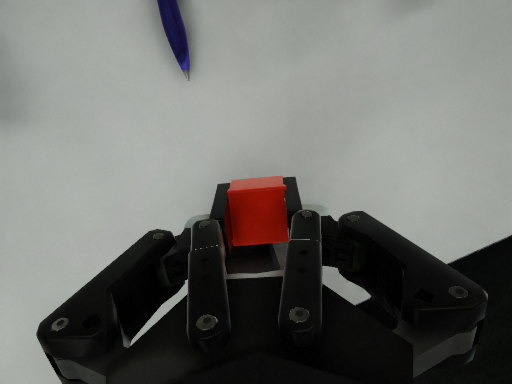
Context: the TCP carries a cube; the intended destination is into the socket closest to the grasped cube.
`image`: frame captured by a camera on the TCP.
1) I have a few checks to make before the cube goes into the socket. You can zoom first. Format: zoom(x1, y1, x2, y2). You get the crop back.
zoom(180, 120, 380, 320)
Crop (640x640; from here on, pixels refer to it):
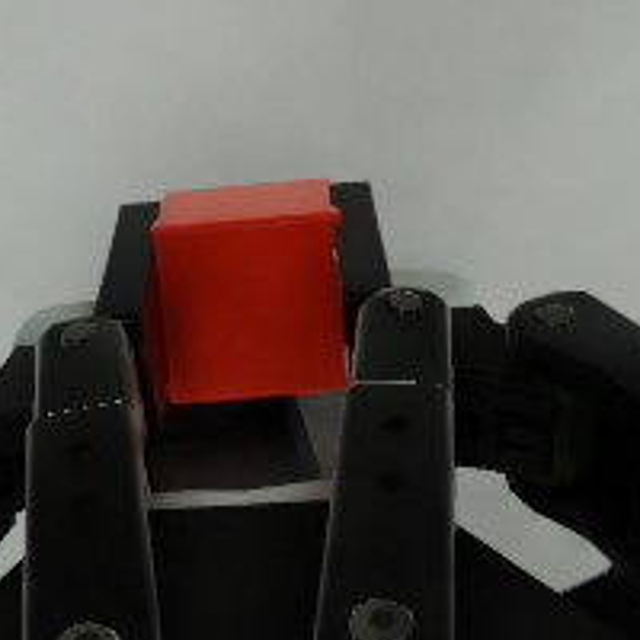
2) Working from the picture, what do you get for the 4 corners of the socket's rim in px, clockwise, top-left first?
x=101, y=388, x=281, y=355, x=324, y=478, x=117, y=519
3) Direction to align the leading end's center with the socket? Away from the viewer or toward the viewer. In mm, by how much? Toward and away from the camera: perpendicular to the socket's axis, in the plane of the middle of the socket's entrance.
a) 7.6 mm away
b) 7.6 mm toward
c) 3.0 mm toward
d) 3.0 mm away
a
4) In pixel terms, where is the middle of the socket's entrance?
x=205, y=430
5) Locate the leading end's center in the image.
x=262, y=368
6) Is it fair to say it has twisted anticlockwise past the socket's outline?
No
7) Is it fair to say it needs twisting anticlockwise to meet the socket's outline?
Yes
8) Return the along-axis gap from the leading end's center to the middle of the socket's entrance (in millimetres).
19.1 mm
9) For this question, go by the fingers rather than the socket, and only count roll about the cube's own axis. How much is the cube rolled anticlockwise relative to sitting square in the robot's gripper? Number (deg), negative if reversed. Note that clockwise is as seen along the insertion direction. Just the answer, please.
1
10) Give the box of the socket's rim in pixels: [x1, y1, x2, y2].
[101, 355, 324, 519]
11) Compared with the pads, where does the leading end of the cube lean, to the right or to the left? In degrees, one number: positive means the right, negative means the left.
0
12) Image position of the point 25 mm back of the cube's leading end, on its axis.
x=248, y=226
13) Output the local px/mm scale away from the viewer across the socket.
3.7
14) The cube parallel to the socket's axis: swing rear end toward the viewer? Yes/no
yes
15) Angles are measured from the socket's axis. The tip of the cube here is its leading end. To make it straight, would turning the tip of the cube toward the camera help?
No
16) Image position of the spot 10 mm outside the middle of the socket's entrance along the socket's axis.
x=200, y=389
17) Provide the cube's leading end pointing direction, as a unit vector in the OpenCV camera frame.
[0.10, 0.97, 0.22]
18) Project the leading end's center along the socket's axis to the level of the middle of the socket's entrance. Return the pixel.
x=270, y=451
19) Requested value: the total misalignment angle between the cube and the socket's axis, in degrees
19°
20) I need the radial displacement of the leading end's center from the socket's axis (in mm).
13.6 mm
